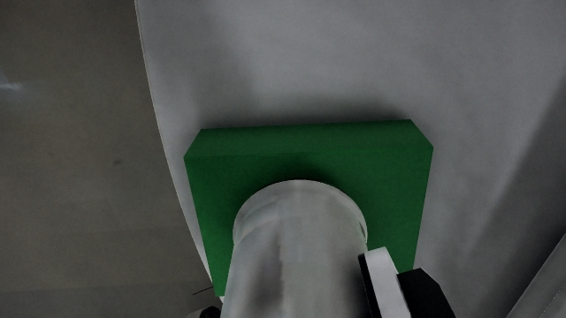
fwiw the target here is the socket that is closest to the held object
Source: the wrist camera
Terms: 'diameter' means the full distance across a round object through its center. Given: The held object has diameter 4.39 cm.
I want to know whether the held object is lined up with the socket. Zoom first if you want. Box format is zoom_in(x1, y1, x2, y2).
zoom_in(150, 48, 420, 318)
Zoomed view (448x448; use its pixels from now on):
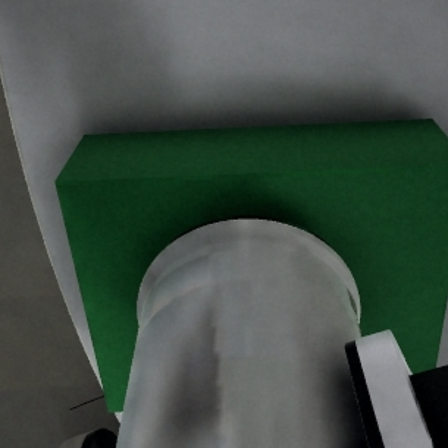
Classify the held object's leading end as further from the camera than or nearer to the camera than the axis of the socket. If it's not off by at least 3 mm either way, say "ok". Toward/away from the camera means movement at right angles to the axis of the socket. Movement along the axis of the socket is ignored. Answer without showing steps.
Nearer
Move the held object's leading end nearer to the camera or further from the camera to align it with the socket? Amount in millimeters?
Further, 6.2 mm
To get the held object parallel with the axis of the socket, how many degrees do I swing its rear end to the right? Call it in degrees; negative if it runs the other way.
0
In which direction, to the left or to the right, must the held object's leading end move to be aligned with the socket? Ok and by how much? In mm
0.0 mm
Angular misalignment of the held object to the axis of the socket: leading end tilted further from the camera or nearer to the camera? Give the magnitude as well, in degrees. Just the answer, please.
Nearer, 1°
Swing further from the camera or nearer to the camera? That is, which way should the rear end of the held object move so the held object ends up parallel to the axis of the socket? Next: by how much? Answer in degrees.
Nearer, 1°
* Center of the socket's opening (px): [247, 304]
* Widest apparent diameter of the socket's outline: 209 px
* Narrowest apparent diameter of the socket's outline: 162 px
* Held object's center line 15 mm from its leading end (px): [248, 365]
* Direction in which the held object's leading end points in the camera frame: [0.03, -0.48, 0.87]
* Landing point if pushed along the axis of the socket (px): [247, 281]
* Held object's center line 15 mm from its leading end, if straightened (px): [248, 364]
